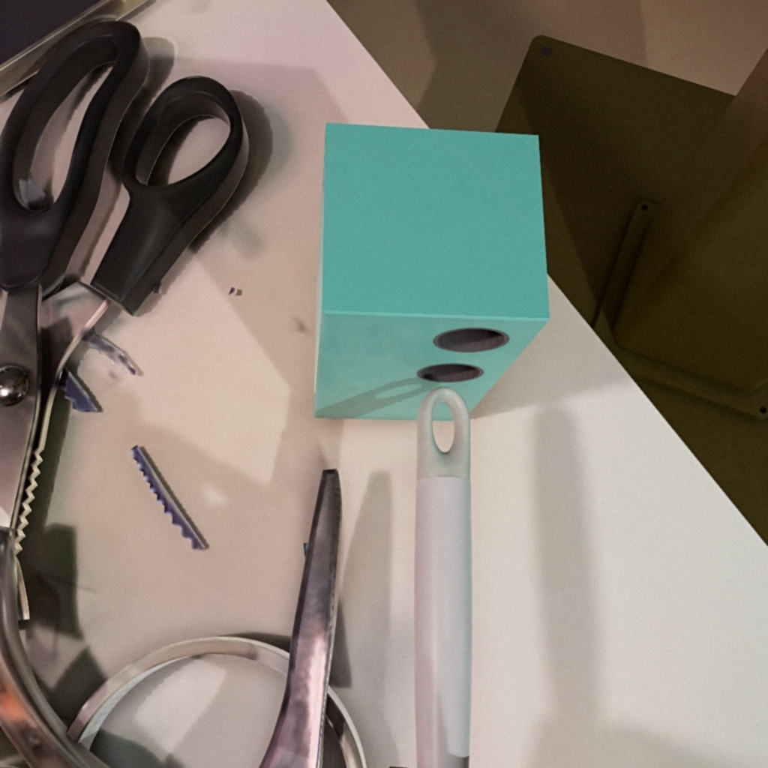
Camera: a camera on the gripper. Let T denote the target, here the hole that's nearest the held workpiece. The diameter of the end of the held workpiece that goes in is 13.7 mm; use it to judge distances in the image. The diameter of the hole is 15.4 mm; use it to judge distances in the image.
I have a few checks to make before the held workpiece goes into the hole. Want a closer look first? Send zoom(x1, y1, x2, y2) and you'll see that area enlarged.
zoom(330, 360, 580, 610)
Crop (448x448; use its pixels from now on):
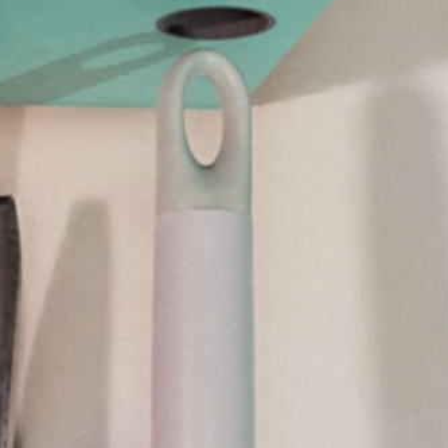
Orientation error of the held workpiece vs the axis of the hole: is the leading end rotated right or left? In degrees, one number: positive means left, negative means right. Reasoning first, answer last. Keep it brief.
Leading end at x=203, y=49
30 mm back along its center line: x=203, y=257
If it were straight, that would be at x=208, y=260
The difference has a component of 4.4 px left
At about 7.33 px/mm, that's 4.4 / 7.33 = 0.6 mm
Its tail end leans asin(0.6 / 30) = 1° that way, so its leading end points right
Answer: -1
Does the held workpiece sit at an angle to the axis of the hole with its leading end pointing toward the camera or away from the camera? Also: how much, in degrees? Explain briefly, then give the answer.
If it were straight, the held workpiece would be seen about 74° from end-on
It's seen about 71° from end-on
Its tail end leans 74 - 71 = 3° toward the camera, so its leading end points away from the camera
Answer: Away, 3 deg
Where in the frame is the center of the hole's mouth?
x=215, y=23
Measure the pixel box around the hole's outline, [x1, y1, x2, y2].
[162, 7, 269, 38]
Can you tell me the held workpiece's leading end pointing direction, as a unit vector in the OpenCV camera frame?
[0.02, -0.94, 0.33]
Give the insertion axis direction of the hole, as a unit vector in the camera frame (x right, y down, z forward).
[0.00, -0.96, 0.27]
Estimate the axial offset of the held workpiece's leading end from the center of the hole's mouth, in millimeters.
3.8 mm
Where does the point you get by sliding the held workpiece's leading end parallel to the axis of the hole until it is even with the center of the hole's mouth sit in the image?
x=202, y=24
